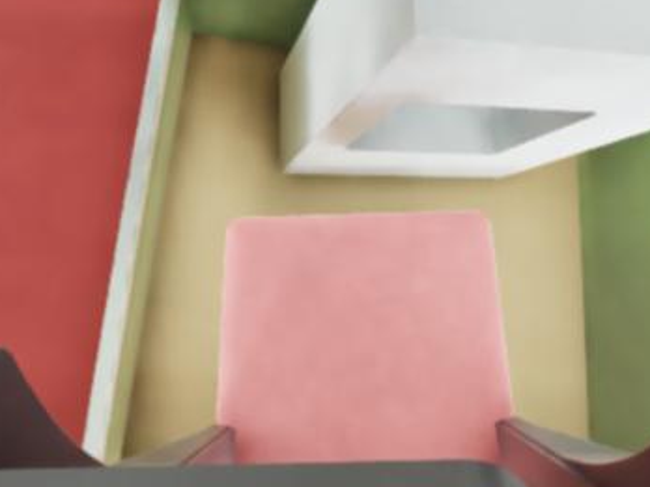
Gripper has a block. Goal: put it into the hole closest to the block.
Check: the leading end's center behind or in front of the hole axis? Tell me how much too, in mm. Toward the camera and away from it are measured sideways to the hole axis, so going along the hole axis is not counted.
Hard to tell from this view: somewhere between 29 mm in front and 18 mm in front. A closer look or another angle would help.
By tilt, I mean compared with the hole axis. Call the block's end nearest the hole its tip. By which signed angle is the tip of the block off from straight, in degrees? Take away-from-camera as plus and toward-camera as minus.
+7.6°
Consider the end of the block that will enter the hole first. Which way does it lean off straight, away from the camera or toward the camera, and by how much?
Away from the camera, 7.6°
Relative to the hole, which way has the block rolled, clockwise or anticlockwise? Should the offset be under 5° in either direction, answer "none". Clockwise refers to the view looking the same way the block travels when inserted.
Anticlockwise
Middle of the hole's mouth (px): (458, 133)
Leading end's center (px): (357, 236)
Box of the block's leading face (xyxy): [227, 207, 488, 257]
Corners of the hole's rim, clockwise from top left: (341, 150), (404, 101), (602, 112), (494, 155)
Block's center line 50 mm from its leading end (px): (363, 437)
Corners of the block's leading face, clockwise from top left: (227, 215), (488, 207), (449, 252), (264, 257)
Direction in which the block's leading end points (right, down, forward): [-0.03, -0.93, 0.37]
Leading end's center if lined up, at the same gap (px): (466, 238)
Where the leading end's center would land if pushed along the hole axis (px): (353, 118)
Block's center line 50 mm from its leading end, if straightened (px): (364, 432)
